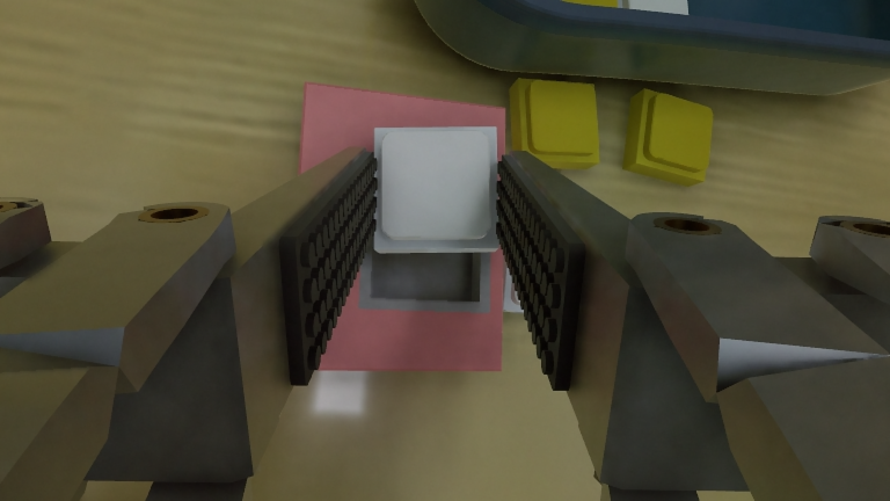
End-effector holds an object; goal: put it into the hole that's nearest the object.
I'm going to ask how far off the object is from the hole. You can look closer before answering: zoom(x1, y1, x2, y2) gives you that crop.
zoom(280, 30, 570, 320)
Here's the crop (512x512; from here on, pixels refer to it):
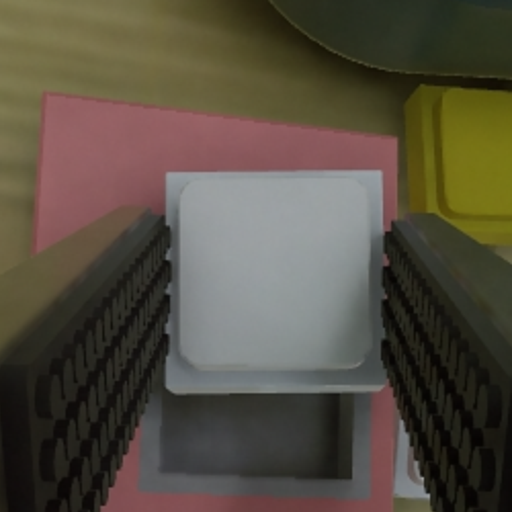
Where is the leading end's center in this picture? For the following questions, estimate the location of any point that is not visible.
[275, 291]
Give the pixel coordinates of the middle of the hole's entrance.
[261, 378]
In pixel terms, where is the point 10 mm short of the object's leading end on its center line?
[274, 276]
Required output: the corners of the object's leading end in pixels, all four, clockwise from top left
[173, 192], [375, 190], [380, 392], [172, 394]
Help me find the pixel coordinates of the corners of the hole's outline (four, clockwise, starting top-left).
[167, 275], [356, 291], [352, 480], [158, 473]
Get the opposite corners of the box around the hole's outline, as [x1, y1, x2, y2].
[158, 275, 356, 480]
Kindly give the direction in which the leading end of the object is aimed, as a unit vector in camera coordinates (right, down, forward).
[-0.01, 0.10, 0.99]
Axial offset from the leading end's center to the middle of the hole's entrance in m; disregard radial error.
Hard to tell when looking along the axis: about 0.0000 to 0.0160 m. A look from the side would settle it.
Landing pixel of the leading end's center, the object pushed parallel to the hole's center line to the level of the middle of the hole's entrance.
[257, 309]
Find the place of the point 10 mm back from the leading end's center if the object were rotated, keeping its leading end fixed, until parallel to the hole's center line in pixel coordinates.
[291, 275]
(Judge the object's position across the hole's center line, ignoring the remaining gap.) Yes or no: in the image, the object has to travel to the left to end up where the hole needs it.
No
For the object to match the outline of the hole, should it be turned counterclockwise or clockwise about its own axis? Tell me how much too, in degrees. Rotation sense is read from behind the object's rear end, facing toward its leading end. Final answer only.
Clockwise, 3°
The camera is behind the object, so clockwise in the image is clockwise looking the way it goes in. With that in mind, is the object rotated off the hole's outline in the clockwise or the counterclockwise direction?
It's rotated off in the counterclockwise direction.
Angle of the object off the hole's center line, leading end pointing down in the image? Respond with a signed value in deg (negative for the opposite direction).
-1
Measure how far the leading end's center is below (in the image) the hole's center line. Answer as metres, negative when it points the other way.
-0.0117
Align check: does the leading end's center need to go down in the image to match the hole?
Yes
